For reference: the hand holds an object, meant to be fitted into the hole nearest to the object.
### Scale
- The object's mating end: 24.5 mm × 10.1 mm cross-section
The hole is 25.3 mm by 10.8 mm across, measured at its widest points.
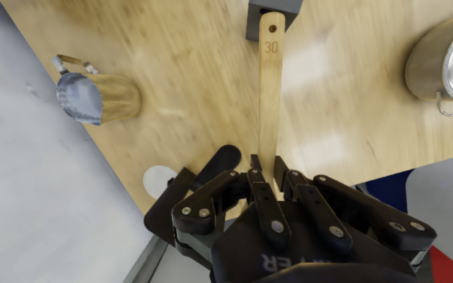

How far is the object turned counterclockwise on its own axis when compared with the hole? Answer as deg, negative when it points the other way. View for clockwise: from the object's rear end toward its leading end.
0
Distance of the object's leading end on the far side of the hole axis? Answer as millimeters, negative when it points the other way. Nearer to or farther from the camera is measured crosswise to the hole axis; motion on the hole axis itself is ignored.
-3.7
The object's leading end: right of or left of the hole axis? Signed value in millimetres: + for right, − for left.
1.1
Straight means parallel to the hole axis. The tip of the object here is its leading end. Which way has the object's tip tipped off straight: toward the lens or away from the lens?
Away from the lens, by 12°.
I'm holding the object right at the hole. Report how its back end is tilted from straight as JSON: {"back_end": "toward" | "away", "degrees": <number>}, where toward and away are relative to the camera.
{"back_end": "toward", "degrees": 12}
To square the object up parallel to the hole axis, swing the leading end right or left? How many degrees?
13° right
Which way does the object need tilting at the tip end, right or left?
Right
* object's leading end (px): (272, 14)
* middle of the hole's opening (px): (271, 13)
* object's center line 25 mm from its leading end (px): (271, 39)
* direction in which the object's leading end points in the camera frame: [0.03, -1.00, -0.08]
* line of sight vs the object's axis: 55°
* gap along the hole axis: 2.3 mm
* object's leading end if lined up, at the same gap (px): (270, 15)
